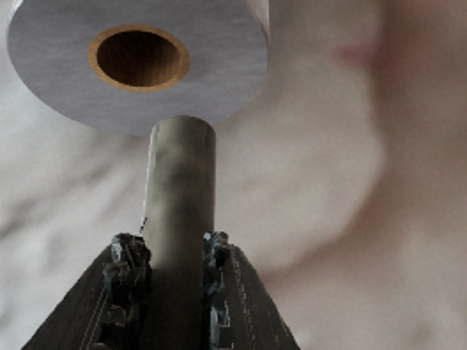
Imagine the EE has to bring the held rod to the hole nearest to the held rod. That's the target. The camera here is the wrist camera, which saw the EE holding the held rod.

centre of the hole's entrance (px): (139, 60)
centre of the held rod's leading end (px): (184, 133)
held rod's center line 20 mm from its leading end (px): (177, 241)
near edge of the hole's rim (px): (140, 30)
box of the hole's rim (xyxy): [96, 30, 181, 87]
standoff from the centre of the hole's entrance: 15.3 mm
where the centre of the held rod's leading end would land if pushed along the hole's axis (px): (188, 65)
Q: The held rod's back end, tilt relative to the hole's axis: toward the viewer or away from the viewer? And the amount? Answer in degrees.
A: 2° toward
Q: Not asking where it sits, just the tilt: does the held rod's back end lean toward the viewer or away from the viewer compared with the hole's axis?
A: toward
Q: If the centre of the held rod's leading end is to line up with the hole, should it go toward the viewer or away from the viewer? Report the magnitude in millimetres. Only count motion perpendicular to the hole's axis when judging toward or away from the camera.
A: 0.2 mm toward
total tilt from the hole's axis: 2°
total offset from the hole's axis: 9.0 mm
